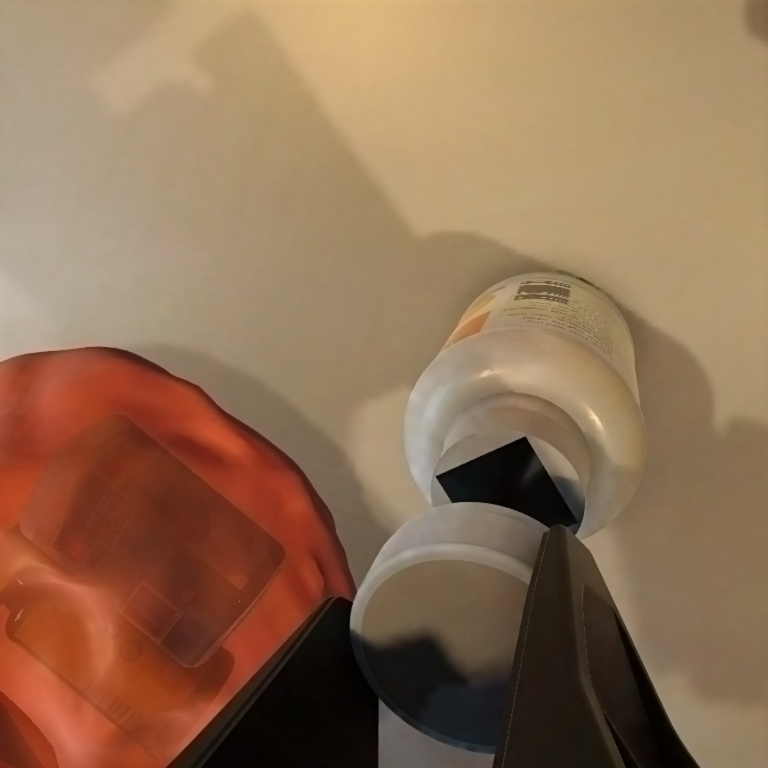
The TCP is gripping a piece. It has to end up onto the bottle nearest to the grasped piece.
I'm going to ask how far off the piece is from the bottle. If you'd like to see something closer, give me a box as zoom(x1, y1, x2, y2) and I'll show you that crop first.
zoom(210, 320, 630, 740)
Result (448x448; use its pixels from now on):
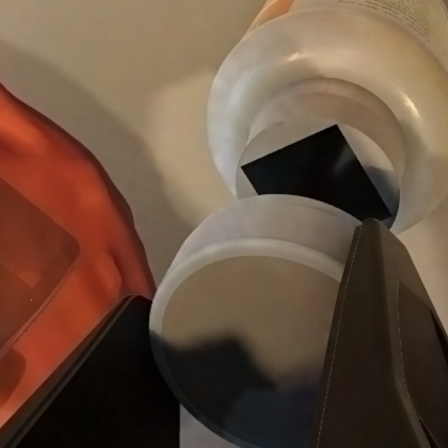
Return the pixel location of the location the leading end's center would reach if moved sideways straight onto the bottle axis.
[295, 267]
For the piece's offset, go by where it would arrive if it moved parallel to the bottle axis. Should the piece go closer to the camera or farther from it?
Closer
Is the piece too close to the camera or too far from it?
Too far
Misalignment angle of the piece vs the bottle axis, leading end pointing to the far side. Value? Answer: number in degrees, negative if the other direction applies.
1
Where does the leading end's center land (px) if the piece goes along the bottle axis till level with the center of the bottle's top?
[310, 218]
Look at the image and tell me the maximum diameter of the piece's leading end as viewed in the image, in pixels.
241 px
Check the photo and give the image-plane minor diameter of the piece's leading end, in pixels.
189 px
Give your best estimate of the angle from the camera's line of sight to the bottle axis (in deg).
31°
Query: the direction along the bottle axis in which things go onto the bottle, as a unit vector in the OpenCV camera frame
[0.29, -0.35, 0.89]
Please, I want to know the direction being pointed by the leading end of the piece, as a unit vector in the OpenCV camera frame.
[0.30, -0.33, 0.89]
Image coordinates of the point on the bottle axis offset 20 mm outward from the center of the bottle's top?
[299, 252]
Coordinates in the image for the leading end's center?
[291, 298]
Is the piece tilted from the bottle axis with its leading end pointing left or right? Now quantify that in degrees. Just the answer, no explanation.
Right, 1°
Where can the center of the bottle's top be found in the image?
[314, 191]
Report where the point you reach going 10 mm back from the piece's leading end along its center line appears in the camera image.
[279, 339]
